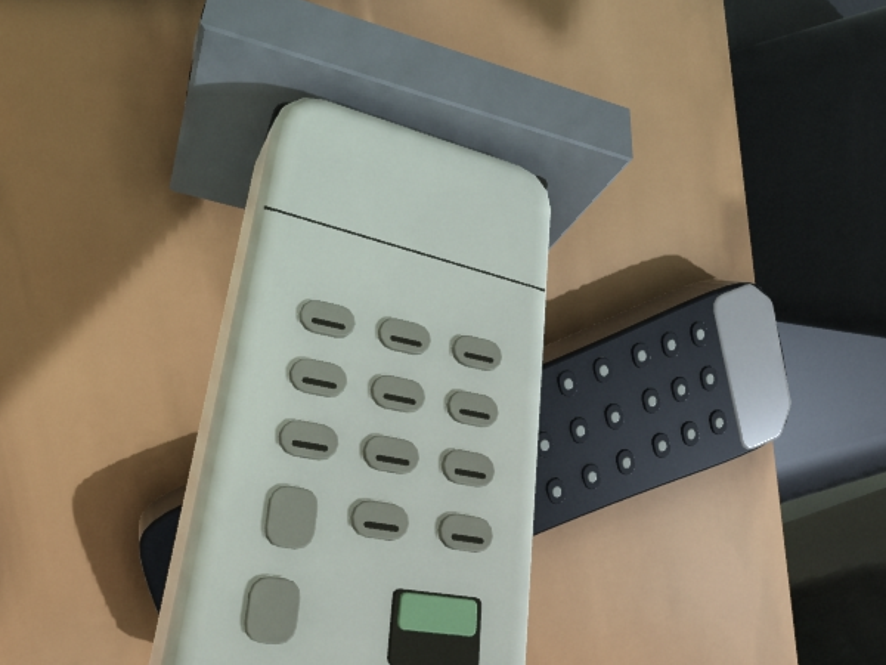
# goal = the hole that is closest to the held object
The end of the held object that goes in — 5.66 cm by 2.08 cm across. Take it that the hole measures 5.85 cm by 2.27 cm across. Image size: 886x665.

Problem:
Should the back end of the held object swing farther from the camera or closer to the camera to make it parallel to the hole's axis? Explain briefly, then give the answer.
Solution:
If it were straight, the held object would be seen about 51° from end-on
It's seen about 56° from end-on
Its back end leans 56 - 51 = 5° farther from the camera, so its leading end points closer to the camera
Answer: closer

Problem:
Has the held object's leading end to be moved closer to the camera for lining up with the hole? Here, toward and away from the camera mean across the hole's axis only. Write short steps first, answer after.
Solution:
Leading end at (408,154), hole at (403,173)
Gap along the axis ≈ 1.7 mm
Pushed straight in, it lands at (408,147)
Its miss has a component of 26.6 px closer to the camera
Scale that way ≈ 3.09 px/mm
Offset = 26.6 / 3.09 = 8.6 mm
Answer: no

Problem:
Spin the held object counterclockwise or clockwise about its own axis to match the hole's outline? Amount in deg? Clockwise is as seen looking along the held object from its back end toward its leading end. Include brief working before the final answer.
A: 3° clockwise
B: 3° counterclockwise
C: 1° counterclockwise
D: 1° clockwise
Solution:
Across its leading end, its midline runs from (289,116) to (516,189)
Matched to the hole, that would run from (287,119) to (519,186)
So it's rolled about 3° clockwise
Answer: B

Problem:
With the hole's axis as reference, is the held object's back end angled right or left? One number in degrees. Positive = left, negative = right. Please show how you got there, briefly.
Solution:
Leading end at (408,154)
50 mm back along its center line: (378,390)
If it were straight, that would be at (386,380)
The difference has a component of 7.2 px left
At about 5.72 px/mm, that's 7.2 / 5.72 = 1.3 mm
Its back end leans asin(1.3 / 50) = 1° that way, so its leading end points right
Answer: 1

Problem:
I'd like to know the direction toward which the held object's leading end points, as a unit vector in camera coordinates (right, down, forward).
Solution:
[0.09, -0.91, 0.41]
